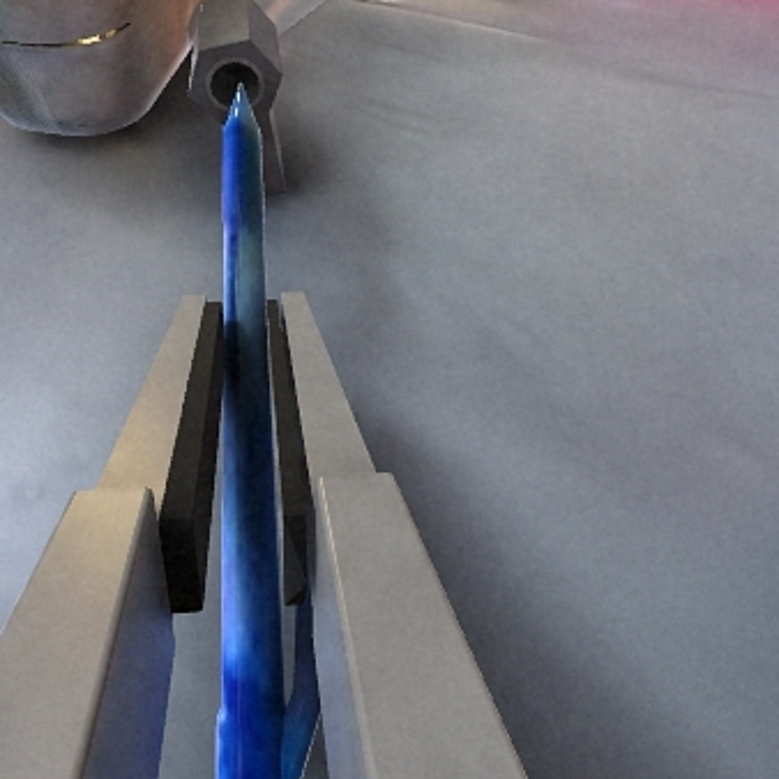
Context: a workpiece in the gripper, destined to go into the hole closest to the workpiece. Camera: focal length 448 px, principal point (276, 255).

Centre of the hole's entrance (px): (235, 86)
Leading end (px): (240, 83)
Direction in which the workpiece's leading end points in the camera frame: [-0.06, -0.87, 0.49]
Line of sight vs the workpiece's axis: 40 deg
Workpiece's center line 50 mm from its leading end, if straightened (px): (245, 213)
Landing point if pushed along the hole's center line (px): (240, 78)
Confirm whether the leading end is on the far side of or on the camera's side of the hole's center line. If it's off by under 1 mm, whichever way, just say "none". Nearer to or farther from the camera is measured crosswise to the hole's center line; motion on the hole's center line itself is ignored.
Camera's side
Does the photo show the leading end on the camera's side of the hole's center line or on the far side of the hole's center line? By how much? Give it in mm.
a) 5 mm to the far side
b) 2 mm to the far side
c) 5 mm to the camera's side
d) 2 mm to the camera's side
d
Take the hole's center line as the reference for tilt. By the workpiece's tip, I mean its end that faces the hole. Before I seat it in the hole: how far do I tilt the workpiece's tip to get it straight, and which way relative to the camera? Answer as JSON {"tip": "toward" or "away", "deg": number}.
{"tip": "away", "deg": 11}
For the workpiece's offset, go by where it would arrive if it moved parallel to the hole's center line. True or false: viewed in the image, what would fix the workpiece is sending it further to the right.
False
